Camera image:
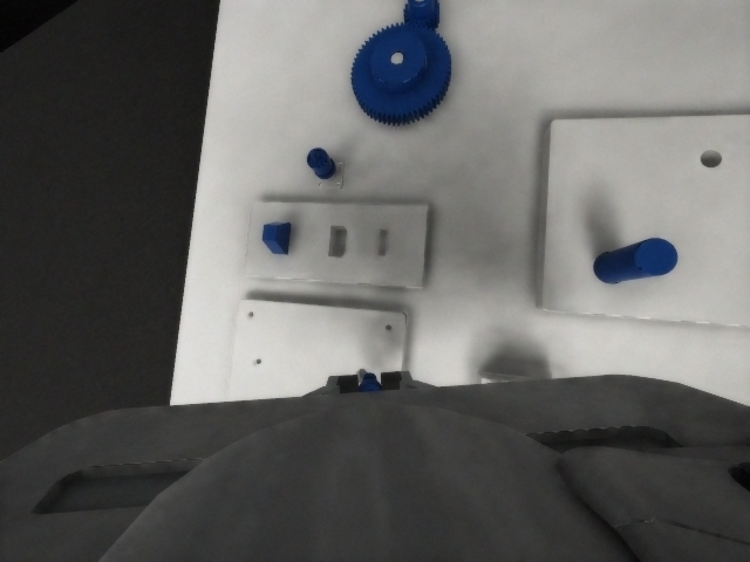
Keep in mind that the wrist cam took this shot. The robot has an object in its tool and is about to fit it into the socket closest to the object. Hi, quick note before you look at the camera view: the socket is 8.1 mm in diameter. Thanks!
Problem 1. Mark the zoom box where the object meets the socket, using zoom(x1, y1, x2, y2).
zoom(310, 330, 430, 450)
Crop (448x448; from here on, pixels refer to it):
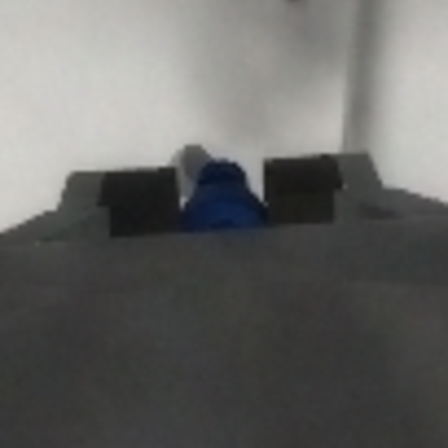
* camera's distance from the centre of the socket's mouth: 20.5 cm
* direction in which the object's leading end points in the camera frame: [-0.03, 0.01, 1.00]
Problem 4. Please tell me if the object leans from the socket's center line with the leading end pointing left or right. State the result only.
left
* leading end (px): (221, 184)
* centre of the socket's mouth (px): (192, 172)
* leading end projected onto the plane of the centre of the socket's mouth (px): (233, 172)
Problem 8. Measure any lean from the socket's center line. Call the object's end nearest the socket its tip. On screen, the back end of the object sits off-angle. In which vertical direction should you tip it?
Up
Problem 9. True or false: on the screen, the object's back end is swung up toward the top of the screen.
False
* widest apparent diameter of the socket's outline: 53 px
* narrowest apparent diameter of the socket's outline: 49 px
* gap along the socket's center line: 9 mm
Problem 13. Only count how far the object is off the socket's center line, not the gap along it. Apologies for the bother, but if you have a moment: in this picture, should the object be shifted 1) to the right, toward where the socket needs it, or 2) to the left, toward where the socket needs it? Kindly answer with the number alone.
2
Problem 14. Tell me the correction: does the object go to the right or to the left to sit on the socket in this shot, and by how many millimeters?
To the left, 7 millimeters
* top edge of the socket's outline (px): (192, 145)
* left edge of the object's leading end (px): (195, 185)
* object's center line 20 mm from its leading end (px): (223, 227)
